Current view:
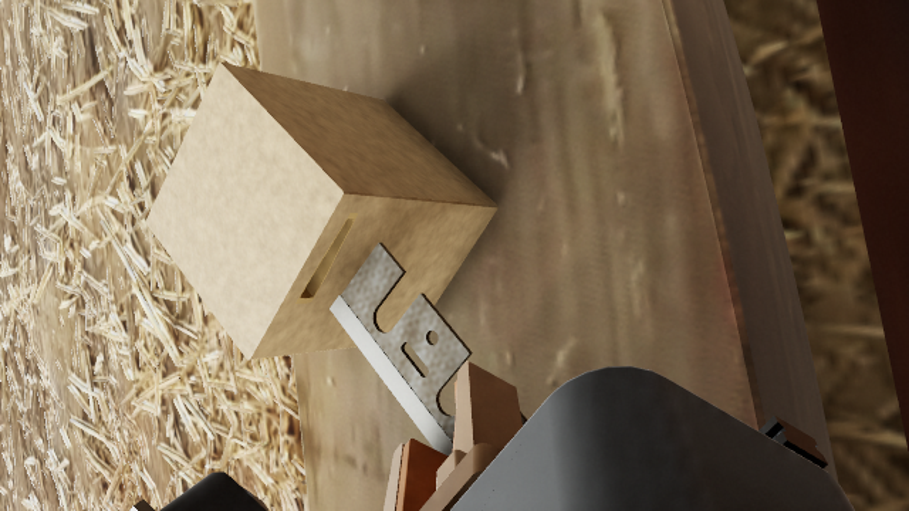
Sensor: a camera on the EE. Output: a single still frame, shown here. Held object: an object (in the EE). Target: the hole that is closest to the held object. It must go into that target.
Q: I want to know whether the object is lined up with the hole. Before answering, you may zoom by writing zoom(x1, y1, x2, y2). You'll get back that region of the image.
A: zoom(200, 120, 510, 430)
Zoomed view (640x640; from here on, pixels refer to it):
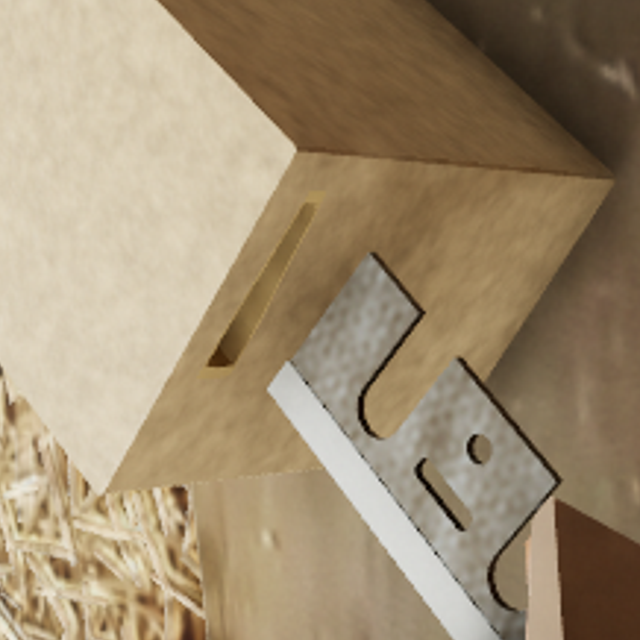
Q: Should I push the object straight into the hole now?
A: Not yet. Swing the object's back end 3° right and 4° to the near side, pivoting on its leading end. Shift the object 2.4 mm left and 2.5 mm to the near side. Then push it straight in.
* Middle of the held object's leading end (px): (321, 322)
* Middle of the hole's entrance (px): (265, 287)
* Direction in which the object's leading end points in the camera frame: [-0.60, -0.69, 0.41]
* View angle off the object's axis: 63°
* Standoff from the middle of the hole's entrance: 8.0 mm
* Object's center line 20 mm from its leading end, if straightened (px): (415, 427)
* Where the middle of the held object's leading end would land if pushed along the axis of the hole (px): (286, 282)
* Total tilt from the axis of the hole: 5°
